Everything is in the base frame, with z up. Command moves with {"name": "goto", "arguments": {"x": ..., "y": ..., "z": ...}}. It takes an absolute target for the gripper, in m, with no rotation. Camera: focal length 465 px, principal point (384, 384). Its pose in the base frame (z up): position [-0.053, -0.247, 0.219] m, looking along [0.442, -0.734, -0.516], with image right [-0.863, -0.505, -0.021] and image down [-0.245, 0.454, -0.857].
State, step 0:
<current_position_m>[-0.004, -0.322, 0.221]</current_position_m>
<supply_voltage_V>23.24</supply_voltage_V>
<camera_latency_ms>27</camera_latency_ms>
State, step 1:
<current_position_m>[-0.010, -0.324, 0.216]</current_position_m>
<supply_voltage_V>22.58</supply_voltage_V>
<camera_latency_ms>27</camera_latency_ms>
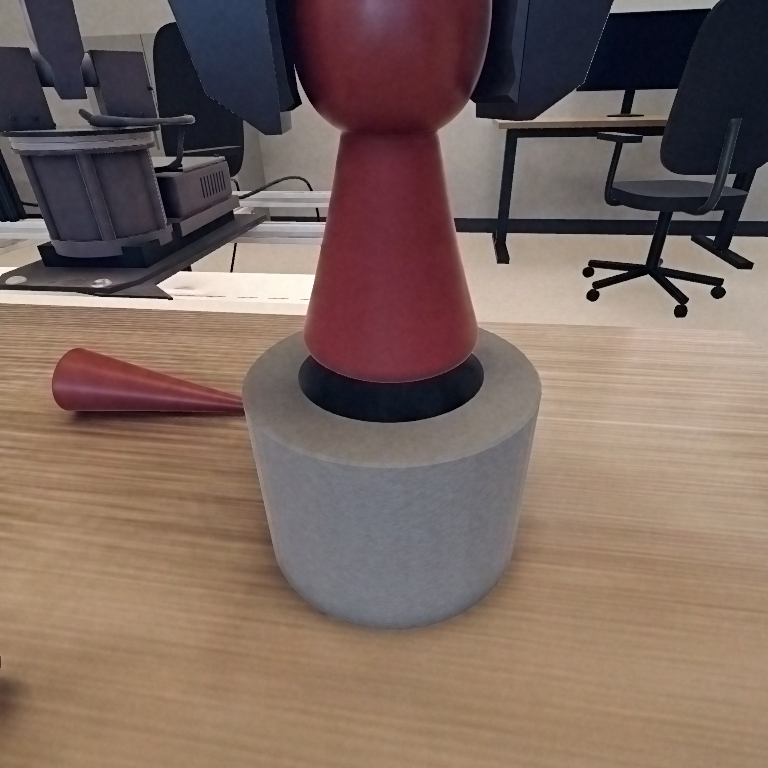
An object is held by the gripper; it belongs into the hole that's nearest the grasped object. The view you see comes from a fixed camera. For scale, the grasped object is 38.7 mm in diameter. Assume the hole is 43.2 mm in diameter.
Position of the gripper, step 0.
[-0.004, -0.322, 0.221]
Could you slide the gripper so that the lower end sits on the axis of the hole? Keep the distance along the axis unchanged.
{"name": "goto", "arguments": {"x": -0.010, "y": -0.324, "z": 0.216}}
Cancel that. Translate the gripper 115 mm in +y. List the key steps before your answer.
Now at [-0.010, -0.324, 0.216]
Move by [0.000, 0.115, 0.000]
x: -0.010 + 0.000 = -0.010
y: -0.324 + 0.115 = -0.209
z: 0.216 + 0.000 = 0.216
=> {"name": "goto", "arguments": {"x": -0.010, "y": -0.209, "z": 0.216}}
